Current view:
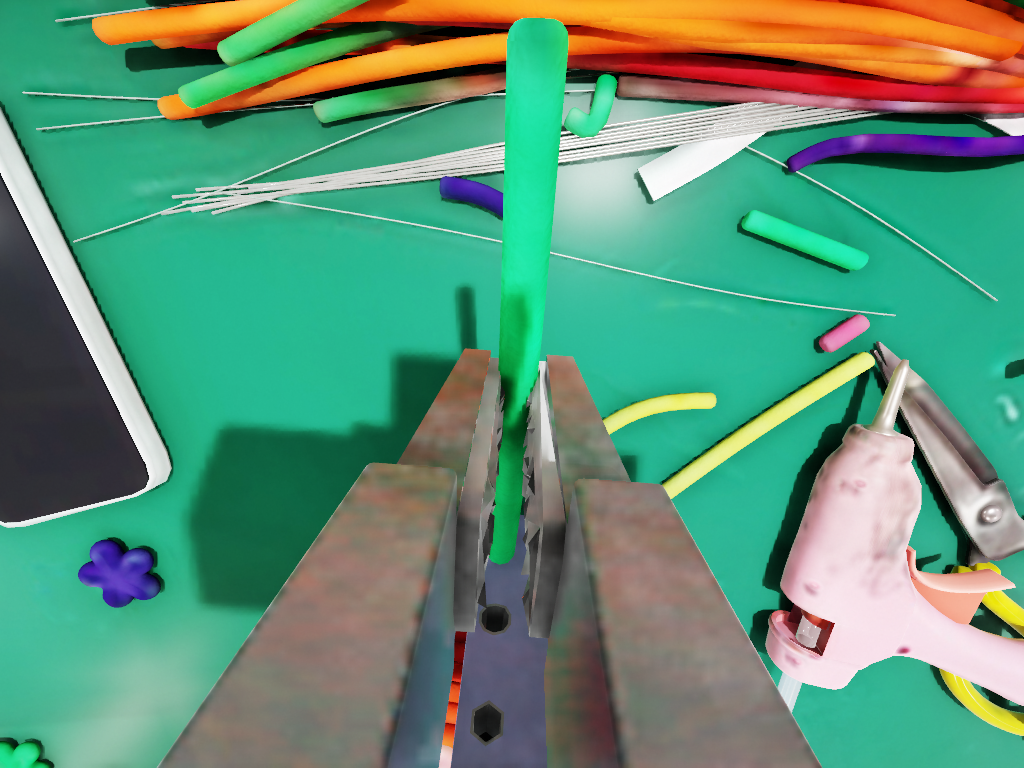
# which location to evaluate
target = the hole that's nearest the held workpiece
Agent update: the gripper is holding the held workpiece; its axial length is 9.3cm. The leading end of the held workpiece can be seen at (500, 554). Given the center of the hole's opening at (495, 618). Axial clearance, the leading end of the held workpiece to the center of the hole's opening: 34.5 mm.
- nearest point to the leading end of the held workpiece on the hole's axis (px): (501, 546)
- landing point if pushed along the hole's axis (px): (493, 626)

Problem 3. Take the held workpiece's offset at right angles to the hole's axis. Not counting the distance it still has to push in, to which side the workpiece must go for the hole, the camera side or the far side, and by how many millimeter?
To the far side, 2.2 mm.

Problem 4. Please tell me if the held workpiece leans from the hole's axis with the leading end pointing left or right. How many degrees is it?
right, 1°

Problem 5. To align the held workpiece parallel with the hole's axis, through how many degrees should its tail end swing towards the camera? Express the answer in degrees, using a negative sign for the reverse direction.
0

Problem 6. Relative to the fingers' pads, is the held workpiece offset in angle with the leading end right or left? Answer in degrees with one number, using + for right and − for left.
0
